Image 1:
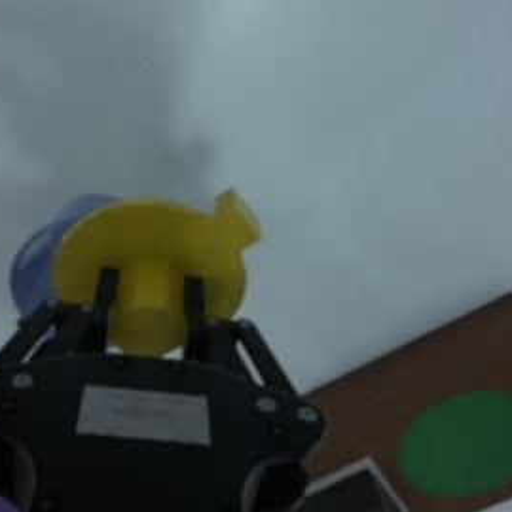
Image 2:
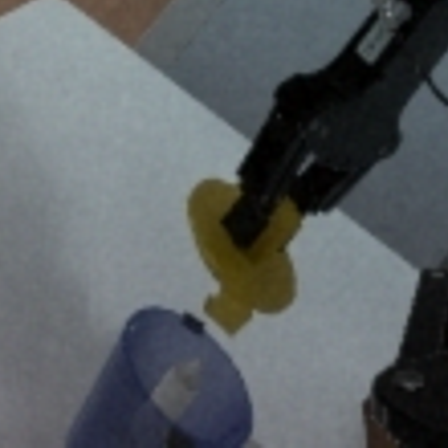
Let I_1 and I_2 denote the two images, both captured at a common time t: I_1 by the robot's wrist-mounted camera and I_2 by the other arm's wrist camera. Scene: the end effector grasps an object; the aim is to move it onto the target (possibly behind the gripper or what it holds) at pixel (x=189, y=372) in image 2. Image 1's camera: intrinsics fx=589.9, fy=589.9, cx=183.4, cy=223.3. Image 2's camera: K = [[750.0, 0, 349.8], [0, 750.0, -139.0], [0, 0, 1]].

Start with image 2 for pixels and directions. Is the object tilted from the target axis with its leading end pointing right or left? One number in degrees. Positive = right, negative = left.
-9

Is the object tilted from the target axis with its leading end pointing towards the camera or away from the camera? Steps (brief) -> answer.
If it were straight, the object would be seen about 67° from end-on
It's seen about 63° from end-on
Its rear end leans 67 - 63 = 4° towards the camera, so its leading end points away from the camera
Answer: Away

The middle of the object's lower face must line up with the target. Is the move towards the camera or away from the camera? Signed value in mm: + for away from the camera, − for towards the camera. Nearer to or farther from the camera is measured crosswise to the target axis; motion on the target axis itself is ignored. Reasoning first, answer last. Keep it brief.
Image 2: leading end at (227, 257), target at (189, 372)
Image 1: leading end at (151, 262), target at (87, 288)
Let g be the gap along the axis, d the offset away from image 2's camera, and s the offset to the right in image 2
s ≈ -17.8 mm
In image 2 it looks 42.6 mm out along the axis: 0.88 g + 0.48 d + 0.01 s = 42.6
In image 1 it looks 21.1 mm across the axis (right is positive): 0.83 d + 0.55 s = 21.1
Solving: g = 28.3 mm, d = 37.2 mm
Answer: -37.2
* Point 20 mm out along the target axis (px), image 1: (81, 314)
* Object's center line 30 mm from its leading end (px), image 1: (147, 320)
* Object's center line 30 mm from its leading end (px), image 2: (273, 215)
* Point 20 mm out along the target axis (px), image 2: (220, 333)
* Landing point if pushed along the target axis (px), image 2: (188, 306)
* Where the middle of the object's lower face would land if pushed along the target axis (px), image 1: (153, 228)

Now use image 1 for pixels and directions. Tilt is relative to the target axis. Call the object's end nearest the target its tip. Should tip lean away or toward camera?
away

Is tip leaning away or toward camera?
toward
